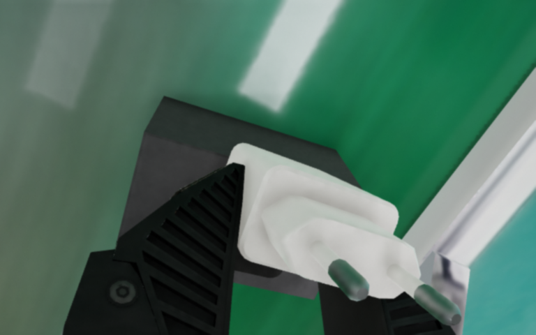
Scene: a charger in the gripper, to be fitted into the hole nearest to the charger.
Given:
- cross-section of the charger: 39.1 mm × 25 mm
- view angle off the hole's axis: 35°
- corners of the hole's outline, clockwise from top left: (200, 197), (304, 224), (278, 280), (180, 258)
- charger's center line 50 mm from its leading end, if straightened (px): (292, 276)
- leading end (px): (271, 187)
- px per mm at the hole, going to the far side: 2.0
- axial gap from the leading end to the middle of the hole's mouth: 8.2 mm
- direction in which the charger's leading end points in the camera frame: [-0.24, -0.16, 0.96]
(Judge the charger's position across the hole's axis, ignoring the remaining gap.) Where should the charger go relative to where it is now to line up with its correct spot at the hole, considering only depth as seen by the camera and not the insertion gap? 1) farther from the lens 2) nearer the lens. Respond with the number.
1
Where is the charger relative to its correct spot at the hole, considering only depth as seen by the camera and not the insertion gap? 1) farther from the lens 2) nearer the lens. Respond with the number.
2
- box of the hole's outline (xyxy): [180, 197, 304, 280]
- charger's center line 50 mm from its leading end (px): (320, 229)
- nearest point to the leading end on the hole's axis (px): (243, 253)
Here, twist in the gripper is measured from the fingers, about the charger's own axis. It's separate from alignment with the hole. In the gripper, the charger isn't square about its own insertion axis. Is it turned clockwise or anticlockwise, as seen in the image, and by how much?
anticlockwise, 2°
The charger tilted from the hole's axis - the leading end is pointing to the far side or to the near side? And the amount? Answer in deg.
far side, 14°
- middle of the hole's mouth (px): (242, 241)
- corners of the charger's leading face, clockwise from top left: (235, 139), (328, 173), (305, 232), (211, 203)
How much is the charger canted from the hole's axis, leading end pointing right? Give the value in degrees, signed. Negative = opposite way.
-10
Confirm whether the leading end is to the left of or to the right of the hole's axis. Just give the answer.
right
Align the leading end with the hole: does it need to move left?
yes
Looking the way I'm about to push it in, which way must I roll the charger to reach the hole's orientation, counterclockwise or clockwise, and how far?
Counterclockwise, 4°.
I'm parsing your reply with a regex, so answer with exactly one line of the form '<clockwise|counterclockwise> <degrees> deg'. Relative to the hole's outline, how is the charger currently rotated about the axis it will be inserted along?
clockwise 4 deg
